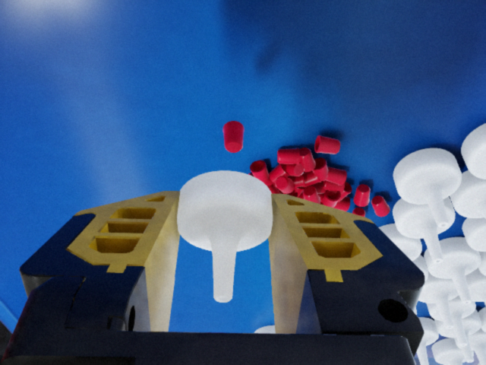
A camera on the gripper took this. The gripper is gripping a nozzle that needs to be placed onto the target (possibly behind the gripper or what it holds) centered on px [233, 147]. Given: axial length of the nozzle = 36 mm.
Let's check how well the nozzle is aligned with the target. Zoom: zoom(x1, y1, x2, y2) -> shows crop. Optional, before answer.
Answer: zoom(140, 130, 330, 320)
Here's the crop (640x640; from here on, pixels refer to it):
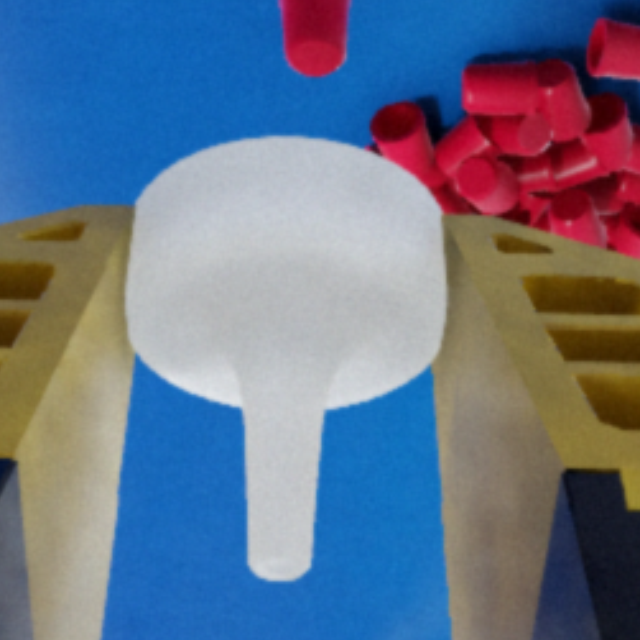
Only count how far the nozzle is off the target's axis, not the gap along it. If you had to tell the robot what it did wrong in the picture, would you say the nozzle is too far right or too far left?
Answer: I'd say it's too far left.
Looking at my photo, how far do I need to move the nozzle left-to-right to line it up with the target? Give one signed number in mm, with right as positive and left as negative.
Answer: +2.9 mm
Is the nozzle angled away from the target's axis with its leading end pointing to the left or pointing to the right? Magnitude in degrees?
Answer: right, 1 degree
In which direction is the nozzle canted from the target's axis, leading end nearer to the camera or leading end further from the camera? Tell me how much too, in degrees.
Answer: nearer, 3 degrees
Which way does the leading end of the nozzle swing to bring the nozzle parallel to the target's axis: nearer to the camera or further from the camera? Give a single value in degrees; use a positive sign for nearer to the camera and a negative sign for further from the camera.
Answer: -3
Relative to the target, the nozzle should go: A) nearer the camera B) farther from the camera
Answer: B
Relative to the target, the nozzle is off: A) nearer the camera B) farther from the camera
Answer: A
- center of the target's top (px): [315, 58]
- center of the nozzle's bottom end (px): [288, 238]
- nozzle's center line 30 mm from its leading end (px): [281, 507]
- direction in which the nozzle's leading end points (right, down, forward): [0.00, -0.78, 0.63]
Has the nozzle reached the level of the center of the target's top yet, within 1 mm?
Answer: no
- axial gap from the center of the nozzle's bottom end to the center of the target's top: 29.1 mm
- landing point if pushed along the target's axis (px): [289, 37]
